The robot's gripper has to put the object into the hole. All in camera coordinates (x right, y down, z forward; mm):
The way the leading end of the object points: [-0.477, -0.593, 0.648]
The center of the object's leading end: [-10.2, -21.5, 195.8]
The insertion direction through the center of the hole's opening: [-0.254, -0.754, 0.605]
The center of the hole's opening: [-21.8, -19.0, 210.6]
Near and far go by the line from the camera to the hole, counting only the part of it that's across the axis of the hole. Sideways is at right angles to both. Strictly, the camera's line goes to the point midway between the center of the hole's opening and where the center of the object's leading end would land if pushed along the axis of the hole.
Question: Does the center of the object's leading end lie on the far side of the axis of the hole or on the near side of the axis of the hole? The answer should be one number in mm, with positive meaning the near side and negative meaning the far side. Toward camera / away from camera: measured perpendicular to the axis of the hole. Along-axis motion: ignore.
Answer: 12
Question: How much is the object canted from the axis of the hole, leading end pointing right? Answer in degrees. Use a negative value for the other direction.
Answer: -15
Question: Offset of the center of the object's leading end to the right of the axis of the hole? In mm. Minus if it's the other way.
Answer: 11
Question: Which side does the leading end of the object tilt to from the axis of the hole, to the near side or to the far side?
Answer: far side
